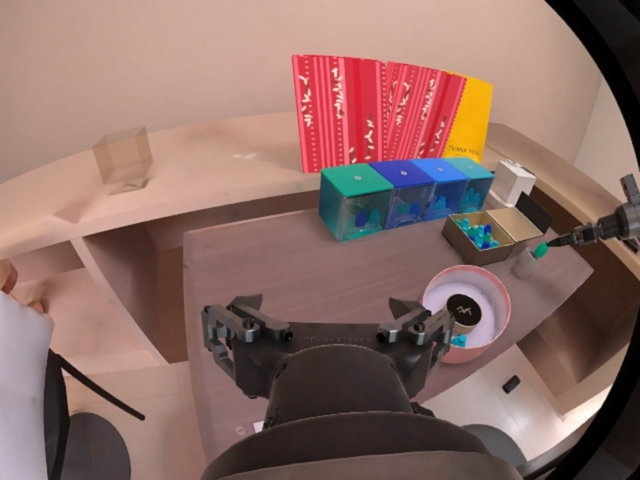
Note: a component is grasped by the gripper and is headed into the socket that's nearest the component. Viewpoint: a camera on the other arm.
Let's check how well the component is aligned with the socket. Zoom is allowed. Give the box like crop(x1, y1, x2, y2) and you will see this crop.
crop(480, 200, 580, 300)
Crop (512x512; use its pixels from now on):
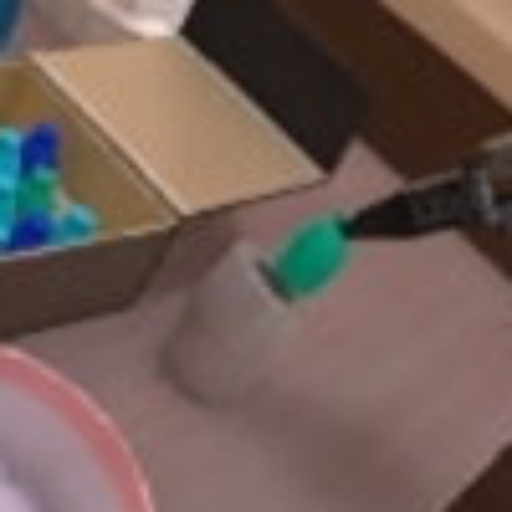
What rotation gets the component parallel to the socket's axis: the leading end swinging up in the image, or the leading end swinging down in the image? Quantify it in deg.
Down, 2 degrees
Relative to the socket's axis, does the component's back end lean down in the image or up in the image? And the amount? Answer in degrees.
Down, 2 degrees
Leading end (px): (290, 279)
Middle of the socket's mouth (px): (274, 280)
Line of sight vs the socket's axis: 75 degrees
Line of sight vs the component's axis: 75 degrees
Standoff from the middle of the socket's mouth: 6.5 mm
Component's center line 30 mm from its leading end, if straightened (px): (334, 233)
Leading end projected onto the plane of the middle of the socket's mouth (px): (280, 289)
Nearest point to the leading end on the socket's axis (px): (283, 271)
